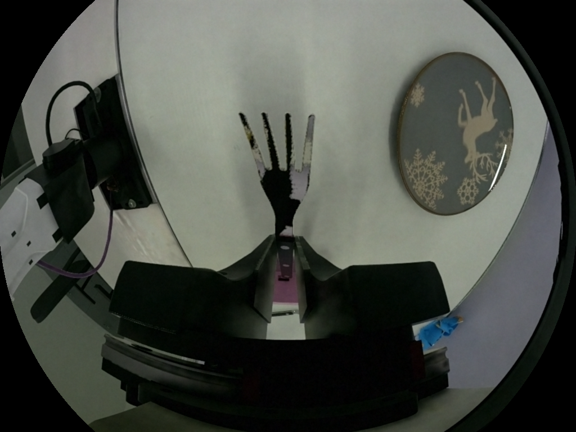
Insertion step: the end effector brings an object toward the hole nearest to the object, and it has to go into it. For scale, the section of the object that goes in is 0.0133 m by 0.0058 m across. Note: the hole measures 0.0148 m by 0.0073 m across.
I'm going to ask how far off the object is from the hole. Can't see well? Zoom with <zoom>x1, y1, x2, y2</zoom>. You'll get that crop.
<zoom>240, 220, 340, 320</zoom>
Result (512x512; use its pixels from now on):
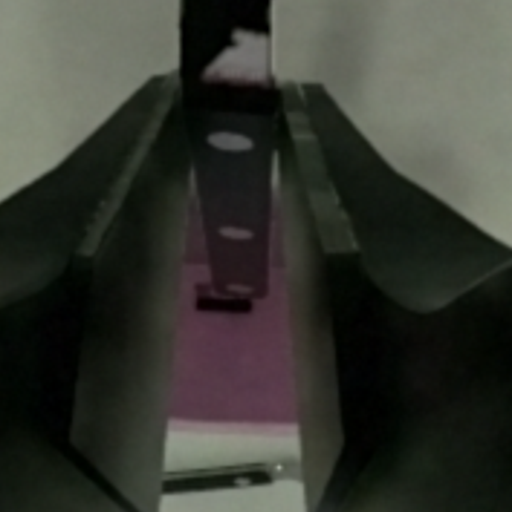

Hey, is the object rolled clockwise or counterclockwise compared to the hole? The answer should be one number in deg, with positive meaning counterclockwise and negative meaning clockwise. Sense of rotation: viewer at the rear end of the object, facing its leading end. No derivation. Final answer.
-4

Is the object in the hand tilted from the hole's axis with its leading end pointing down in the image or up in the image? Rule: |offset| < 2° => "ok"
ok

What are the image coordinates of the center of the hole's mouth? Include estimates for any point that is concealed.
(222, 297)

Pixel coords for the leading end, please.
(241, 288)

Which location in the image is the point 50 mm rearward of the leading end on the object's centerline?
(238, 231)

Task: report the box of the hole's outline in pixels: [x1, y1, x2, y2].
[191, 282, 253, 313]

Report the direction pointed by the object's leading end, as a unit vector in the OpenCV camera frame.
[0.01, 0.50, 0.86]

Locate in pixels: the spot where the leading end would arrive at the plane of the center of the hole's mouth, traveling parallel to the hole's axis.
(241, 297)

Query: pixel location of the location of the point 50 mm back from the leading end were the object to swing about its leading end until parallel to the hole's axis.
(240, 232)
